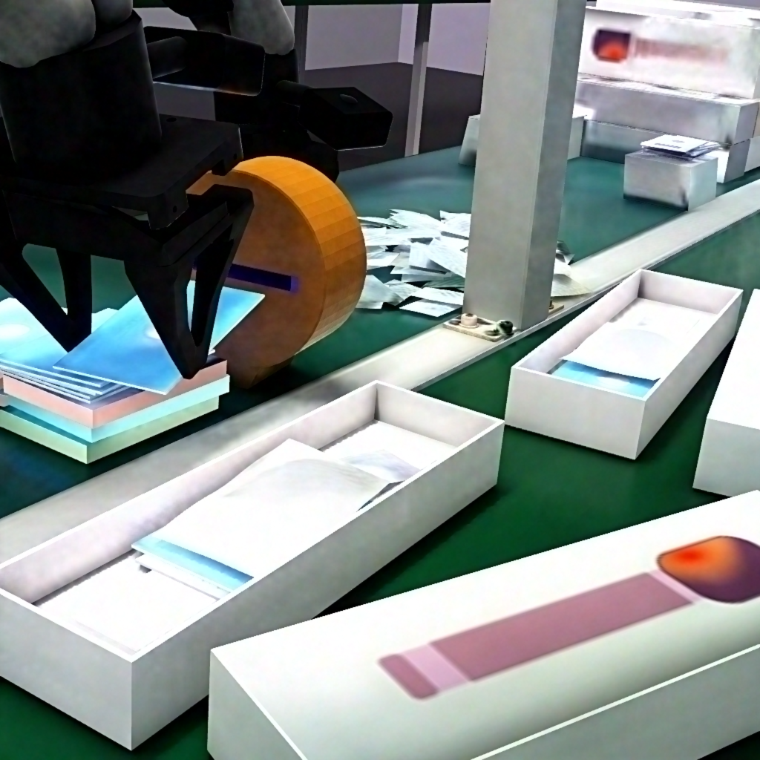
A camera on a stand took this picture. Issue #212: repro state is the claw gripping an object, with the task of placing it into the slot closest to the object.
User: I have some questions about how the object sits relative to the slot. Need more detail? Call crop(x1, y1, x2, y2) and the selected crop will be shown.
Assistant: crop(40, 110, 420, 490)
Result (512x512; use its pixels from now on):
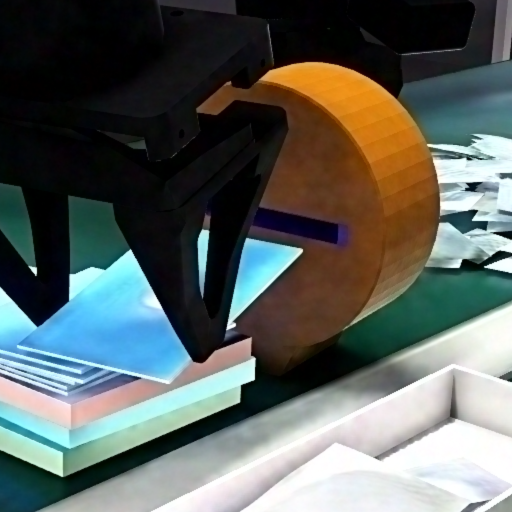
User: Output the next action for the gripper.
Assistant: Swing the object's tail end 13° up in the image and 6° towards the camera, pivoting on its leading end. Shift the object 3 mm away from the camera. Then push it straight in.
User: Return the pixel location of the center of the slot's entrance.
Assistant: (262, 217)
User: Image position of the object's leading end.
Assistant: (231, 236)
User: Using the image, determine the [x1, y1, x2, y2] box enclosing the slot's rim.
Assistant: [190, 192, 338, 244]
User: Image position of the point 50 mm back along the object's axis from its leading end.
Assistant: (154, 306)
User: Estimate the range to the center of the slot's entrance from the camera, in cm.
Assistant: 58.6 cm
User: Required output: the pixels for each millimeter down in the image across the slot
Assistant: 2.7
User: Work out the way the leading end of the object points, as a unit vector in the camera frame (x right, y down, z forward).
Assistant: [0.40, -0.53, 0.75]
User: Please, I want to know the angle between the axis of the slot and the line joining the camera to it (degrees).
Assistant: 34°
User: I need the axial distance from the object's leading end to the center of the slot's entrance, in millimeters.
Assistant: 27 mm
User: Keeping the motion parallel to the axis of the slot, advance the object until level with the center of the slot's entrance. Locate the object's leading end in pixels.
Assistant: (271, 219)
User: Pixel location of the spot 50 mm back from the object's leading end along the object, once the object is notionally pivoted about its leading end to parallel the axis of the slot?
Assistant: (149, 272)
